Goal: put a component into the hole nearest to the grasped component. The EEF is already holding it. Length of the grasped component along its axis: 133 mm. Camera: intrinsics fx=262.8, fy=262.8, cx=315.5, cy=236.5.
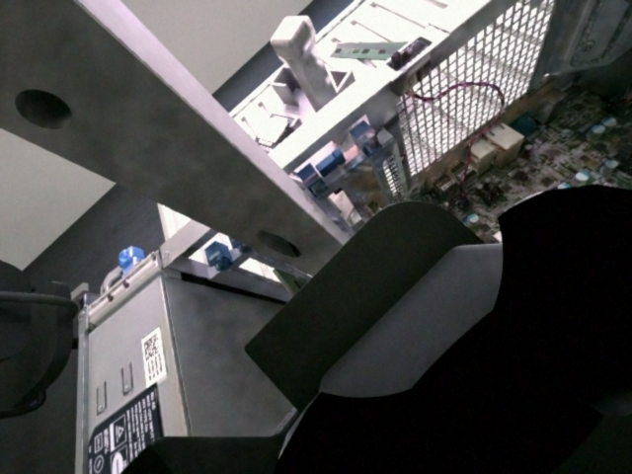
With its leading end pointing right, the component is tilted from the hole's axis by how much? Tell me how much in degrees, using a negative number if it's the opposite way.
-12
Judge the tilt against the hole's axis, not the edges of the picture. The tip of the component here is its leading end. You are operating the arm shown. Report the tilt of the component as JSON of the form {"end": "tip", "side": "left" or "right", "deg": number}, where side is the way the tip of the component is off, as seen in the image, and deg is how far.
{"end": "tip", "side": "left", "deg": 12}
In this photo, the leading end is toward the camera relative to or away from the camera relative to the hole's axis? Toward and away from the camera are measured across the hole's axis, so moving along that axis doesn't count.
away
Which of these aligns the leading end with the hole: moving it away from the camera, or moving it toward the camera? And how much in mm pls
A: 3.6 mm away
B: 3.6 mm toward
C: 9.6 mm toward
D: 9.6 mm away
C
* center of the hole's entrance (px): (281, 245)
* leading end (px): (290, 275)
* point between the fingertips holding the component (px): (357, 359)
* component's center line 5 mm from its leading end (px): (297, 283)
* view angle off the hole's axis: 57 degrees
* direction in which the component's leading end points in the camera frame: [-0.62, -0.63, 0.46]
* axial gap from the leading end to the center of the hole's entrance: 10.0 mm
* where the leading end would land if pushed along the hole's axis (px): (281, 257)
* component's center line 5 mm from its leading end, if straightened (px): (295, 284)
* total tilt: 12 degrees
